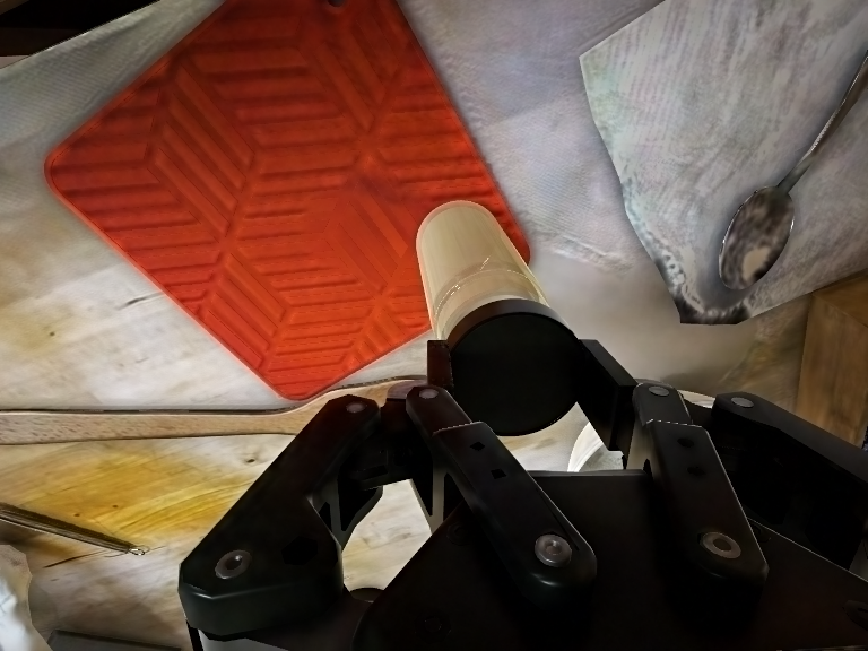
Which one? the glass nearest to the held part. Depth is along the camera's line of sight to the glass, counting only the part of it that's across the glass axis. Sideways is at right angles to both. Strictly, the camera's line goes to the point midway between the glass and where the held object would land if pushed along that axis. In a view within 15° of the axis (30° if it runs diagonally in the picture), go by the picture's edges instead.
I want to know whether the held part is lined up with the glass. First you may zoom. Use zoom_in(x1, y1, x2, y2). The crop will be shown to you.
zoom_in(400, 250, 610, 460)
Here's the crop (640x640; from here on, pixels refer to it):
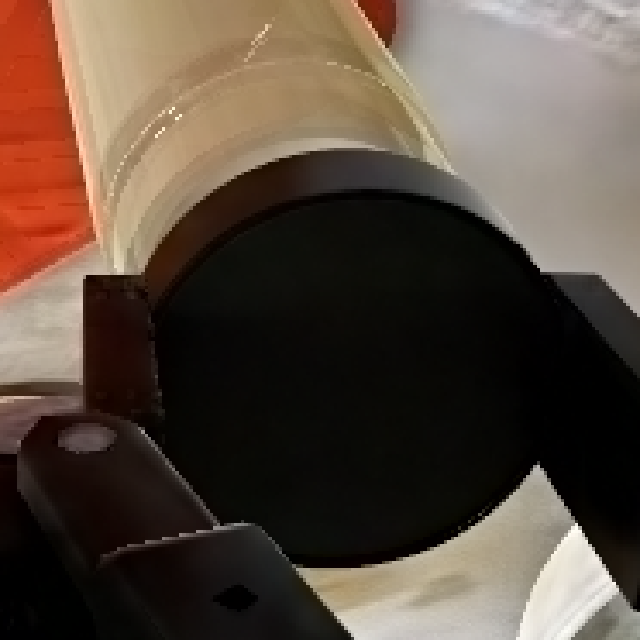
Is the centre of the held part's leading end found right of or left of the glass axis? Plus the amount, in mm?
right, 0.4 mm
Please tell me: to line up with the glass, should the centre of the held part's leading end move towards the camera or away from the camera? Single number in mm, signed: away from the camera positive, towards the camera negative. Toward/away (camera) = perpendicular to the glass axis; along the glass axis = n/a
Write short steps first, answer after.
Leading end at (331, 340), glass at (301, 276)
Gap along the axis ≈ 9.3 mm
Pushed straight on, it lands at (313, 296)
Its miss has a component of 23.8 px away from the camera
Scale that way ≈ 6.46 px/mm
Offset = 23.8 / 6.46 = 3.7 mm
=> -3.7
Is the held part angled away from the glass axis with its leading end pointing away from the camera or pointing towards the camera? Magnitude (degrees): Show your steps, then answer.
If it were straight, the held part would be seen about 39° from end-on
It's seen about 31° from end-on
Its rear end leans 39 - 31 = 8° towards the camera, so its leading end points away from the camera
=> away, 8°
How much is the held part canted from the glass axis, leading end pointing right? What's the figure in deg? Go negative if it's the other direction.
1
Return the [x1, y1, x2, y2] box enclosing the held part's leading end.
[125, 147, 536, 511]
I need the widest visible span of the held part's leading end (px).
417 px
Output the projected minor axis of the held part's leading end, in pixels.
357 px
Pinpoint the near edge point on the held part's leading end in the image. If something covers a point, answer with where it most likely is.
(259, 164)
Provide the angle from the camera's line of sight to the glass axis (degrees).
36°
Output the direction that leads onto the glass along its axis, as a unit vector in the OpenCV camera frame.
[-0.11, -0.52, 0.85]
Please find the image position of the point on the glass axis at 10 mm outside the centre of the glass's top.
(320, 322)
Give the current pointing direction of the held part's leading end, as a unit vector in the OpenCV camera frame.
[-0.03, -0.41, 0.91]
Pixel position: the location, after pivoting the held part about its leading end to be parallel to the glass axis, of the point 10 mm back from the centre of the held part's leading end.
(353, 392)
